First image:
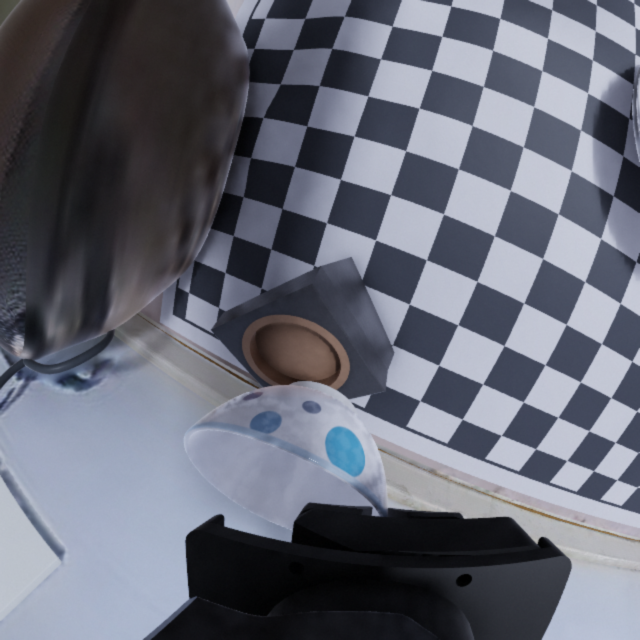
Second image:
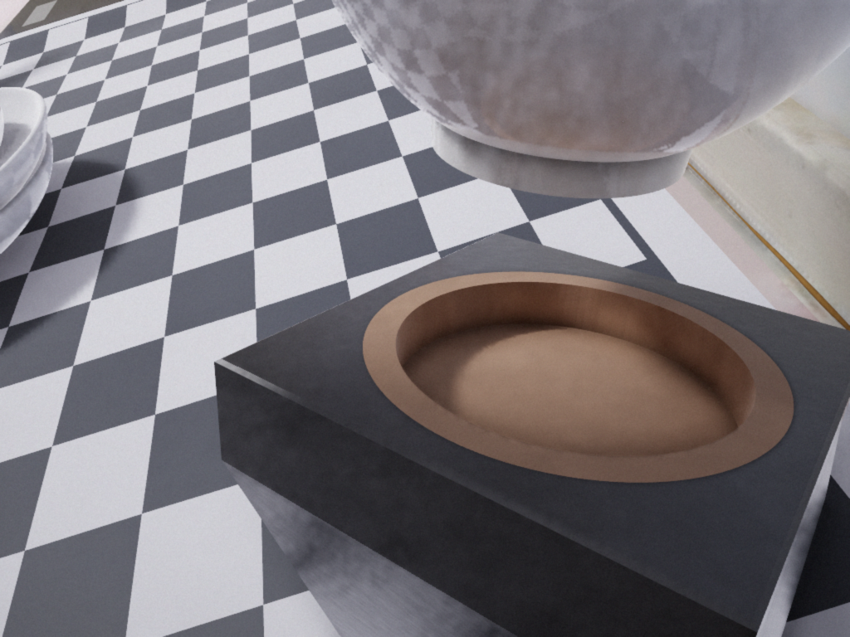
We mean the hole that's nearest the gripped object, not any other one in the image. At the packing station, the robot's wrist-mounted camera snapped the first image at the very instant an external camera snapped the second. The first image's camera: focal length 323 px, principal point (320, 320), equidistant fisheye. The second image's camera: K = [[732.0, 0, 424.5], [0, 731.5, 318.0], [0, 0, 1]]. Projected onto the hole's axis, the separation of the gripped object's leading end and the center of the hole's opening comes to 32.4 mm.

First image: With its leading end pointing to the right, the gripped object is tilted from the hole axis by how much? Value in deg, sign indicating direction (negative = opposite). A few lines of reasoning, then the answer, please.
Leading end at (319, 409)
50 mm back along its center line: (288, 474)
If it were straight, that would be at (298, 478)
The difference has a component of 10.8 px to the left
At about 1.81 px/mm, that's 10.8 / 1.81 = 6.0 mm
Its rear end leans asin(6.0 / 50) = 7° that way, so its leading end points to the right
=> +7
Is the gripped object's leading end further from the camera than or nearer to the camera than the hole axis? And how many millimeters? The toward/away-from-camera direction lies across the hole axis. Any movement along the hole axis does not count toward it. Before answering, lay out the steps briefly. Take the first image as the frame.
The first image: leading end at (319, 409), hole at (293, 360)
The second image: leading end at (555, 150), hole at (569, 350)
Let g be the gap along the axis, d the offset away from the first image's camera, and s the offset to the right in the first image
s ≈ 27.1 mm
In the first image it looks 23.4 mm out along the axis: 0.75 g + 0.66 d - 0.05 s = 23.4
In the second image it looks -9.4 mm across the axis (right is positive): 0.93 d - 0.37 s = -9.4
Solving: g = 32.4 mm, d = 0.7 mm
=> 0.7 mm further
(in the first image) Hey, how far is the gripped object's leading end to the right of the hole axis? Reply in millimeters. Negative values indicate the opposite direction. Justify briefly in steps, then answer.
Leading end at (319, 409), hole at (293, 360)
Gap along the axis ≈ 32.4 mm
Pushed straight in, it lands at (329, 373)
Its miss has a component of 38.4 px to the right
Scale that way ≈ 1.42 px/mm
Offset = 38.4 / 1.42 = 27.0 mm
=> +27.0
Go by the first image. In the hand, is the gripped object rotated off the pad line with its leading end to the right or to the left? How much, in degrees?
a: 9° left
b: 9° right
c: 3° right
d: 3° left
b
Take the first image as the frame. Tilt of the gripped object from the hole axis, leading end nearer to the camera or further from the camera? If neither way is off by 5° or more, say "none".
none
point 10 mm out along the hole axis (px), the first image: (289, 370)
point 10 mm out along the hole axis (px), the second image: (577, 303)
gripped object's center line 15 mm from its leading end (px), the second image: (567, 76)
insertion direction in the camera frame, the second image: [-0.06, 0.90, 0.44]
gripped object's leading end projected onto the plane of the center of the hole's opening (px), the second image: (536, 293)
